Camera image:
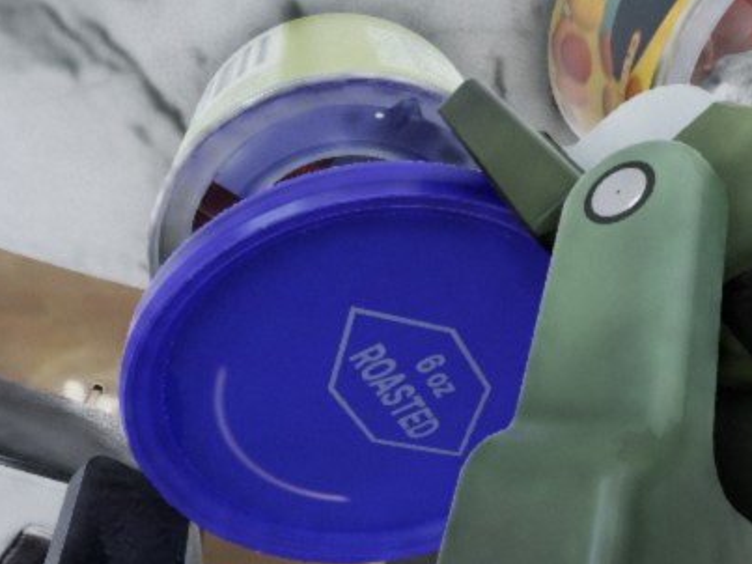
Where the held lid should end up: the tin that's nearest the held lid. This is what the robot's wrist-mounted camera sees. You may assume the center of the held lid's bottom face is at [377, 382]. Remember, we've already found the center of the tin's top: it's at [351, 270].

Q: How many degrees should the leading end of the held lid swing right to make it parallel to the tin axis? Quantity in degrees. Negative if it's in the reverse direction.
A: 1
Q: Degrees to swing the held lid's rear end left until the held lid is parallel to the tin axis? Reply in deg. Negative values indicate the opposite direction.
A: 1
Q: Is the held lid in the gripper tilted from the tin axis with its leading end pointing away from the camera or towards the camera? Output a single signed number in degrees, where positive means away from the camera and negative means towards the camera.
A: -2
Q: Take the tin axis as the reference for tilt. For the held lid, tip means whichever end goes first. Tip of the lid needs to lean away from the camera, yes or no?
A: Yes
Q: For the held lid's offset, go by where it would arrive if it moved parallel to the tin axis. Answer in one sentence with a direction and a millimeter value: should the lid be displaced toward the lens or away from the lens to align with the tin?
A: It should be displaced 5 mm toward the lens.
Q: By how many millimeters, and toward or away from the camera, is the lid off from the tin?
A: 5 mm away from the camera.
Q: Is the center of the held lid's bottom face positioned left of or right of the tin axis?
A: right
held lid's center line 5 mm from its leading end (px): [382, 402]
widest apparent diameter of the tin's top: 404 px
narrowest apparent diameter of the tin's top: 341 px
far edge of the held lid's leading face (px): [402, 526]
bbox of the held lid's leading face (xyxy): [123, 160, 616, 532]
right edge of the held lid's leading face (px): [616, 337]
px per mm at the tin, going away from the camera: 3.9
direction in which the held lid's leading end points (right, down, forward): [-0.11, -0.53, 0.84]
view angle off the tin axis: 33 degrees
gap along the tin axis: 30 mm
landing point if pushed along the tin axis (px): [360, 287]
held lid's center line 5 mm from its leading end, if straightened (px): [381, 402]
